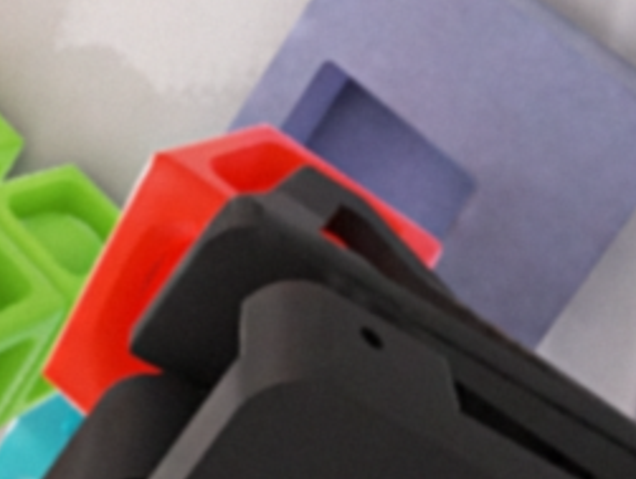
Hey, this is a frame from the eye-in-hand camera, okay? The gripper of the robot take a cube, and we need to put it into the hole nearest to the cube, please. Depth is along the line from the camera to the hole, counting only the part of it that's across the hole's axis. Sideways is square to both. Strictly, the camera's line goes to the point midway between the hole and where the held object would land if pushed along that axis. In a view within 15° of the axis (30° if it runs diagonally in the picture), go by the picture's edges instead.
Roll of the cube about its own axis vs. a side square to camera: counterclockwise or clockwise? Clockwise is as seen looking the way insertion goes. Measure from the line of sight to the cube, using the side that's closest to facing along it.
counterclockwise

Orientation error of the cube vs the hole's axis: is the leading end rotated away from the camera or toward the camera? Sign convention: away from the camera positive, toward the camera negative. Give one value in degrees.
3

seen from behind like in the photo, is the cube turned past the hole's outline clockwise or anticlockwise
anticlockwise
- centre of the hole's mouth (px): x=347, y=194
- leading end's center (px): x=302, y=274
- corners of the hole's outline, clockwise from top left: x=326, y=56, x=479, y=181, x=370, y=340, x=228, y=206
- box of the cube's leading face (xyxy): [170, 119, 446, 441]
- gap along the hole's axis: 35 mm
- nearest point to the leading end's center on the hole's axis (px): x=281, y=229
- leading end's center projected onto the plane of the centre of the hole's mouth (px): x=366, y=233
